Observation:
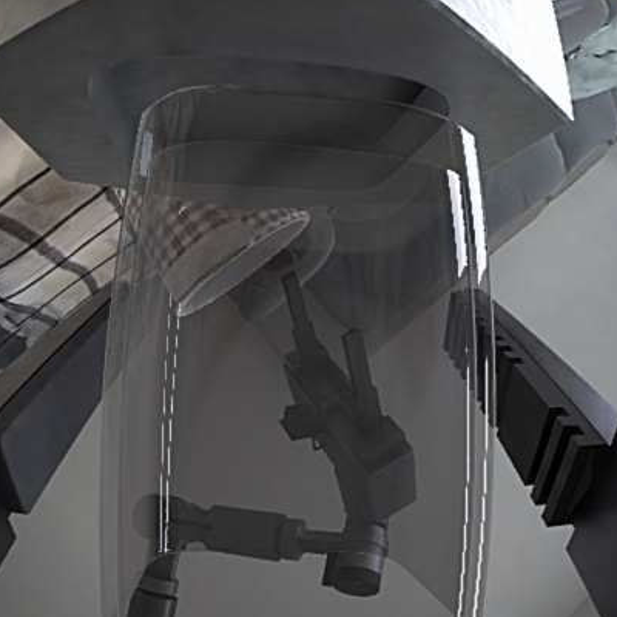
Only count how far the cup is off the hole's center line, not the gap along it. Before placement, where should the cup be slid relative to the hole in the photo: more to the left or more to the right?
It should be slid more to the left.

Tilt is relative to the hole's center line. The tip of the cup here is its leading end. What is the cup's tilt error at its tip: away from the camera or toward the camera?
The tip is off by 7° away from the camera.
